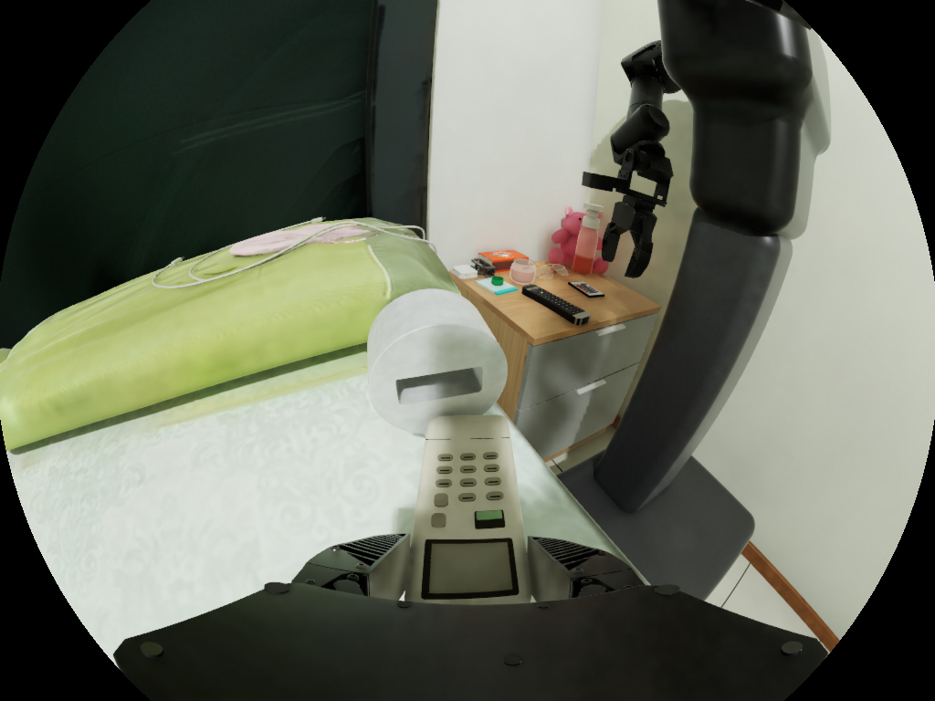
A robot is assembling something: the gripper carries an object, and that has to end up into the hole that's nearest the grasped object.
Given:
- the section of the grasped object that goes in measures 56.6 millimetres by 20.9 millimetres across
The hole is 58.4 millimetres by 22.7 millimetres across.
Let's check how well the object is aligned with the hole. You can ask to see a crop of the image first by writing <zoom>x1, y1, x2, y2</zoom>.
<zoom>290, 320, 660, 690</zoom>
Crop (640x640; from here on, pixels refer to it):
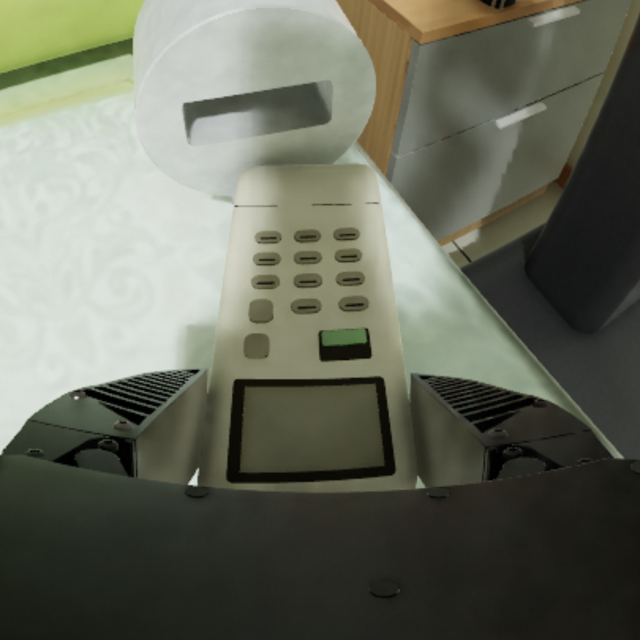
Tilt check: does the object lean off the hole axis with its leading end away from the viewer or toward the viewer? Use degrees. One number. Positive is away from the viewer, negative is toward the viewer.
11
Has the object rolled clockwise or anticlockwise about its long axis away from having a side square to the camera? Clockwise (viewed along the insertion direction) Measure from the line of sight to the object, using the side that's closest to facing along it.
anticlockwise
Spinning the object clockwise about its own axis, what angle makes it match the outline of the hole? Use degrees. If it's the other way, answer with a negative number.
1
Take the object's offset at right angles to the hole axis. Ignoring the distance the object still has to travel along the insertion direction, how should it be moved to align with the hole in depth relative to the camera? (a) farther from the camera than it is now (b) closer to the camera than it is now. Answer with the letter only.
b
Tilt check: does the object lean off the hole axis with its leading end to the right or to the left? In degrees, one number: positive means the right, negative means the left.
13
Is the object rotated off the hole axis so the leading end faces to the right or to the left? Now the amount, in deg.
13 degrees right
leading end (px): (307, 180)
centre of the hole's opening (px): (259, 114)
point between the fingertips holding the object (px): (308, 410)
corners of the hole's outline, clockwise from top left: (180, 103), (333, 78), (331, 123), (188, 147)
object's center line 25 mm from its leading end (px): (307, 221)
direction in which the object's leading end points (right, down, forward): [0.00, -0.45, 0.89]
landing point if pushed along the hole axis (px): (303, 168)
